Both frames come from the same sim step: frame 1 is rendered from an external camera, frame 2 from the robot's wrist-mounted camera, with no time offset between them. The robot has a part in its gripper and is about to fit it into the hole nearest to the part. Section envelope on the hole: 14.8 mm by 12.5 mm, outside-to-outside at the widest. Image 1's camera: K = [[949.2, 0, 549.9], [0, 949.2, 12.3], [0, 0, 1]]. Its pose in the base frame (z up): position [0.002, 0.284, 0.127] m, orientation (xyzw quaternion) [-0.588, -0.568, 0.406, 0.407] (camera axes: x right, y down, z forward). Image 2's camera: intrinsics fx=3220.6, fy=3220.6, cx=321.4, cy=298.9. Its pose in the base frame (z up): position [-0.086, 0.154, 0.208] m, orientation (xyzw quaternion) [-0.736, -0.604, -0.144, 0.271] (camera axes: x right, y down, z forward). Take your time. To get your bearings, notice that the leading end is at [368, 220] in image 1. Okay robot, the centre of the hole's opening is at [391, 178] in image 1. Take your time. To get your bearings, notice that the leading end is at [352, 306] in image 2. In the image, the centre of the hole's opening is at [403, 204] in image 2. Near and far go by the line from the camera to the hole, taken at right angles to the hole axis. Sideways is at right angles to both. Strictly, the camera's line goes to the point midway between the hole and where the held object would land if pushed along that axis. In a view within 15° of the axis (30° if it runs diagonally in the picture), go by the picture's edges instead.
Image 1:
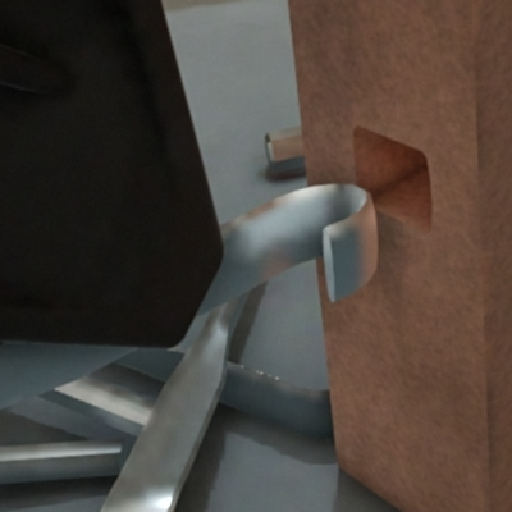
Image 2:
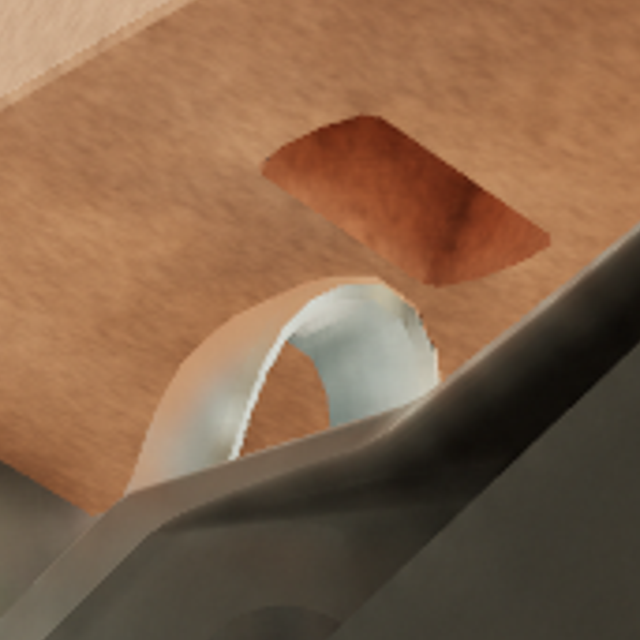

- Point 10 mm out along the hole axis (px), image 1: [334, 210]
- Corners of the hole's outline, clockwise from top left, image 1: [351, 122], [429, 153], [433, 236], [358, 201]
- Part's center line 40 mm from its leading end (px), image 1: [55, 375]
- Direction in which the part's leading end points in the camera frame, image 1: [0.66, -0.23, 0.72]
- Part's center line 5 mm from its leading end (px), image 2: [321, 376]
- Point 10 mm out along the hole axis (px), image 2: [347, 351]
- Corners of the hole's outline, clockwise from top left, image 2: [244, 163], [365, 106], [566, 245], [438, 294]
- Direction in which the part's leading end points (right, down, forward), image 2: [0.36, -0.79, 0.50]
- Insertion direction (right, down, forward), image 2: [0.33, -0.83, 0.45]
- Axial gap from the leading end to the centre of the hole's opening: 6 mm
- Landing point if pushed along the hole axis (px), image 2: [383, 227]
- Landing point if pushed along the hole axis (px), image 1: [398, 203]
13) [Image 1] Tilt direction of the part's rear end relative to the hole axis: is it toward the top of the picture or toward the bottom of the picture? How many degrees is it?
Up, 4°
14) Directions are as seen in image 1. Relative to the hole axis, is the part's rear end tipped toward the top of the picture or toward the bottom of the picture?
Up
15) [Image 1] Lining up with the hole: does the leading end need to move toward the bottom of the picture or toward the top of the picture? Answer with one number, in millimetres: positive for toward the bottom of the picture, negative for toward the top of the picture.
-3
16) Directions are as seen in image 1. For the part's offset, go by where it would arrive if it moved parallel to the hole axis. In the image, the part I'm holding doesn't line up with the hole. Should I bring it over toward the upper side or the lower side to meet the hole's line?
upper
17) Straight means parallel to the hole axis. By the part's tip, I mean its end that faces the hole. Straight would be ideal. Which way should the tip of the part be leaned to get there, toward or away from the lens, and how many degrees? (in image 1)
Away from the lens, 2°
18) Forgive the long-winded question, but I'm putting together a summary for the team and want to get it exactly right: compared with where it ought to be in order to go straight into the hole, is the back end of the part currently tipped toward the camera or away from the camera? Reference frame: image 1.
Away
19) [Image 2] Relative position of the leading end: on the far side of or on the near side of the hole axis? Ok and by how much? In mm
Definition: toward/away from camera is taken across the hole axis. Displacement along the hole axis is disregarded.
Far side, 3 mm
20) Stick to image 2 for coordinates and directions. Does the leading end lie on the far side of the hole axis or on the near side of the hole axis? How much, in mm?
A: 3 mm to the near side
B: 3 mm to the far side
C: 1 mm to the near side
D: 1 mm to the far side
B
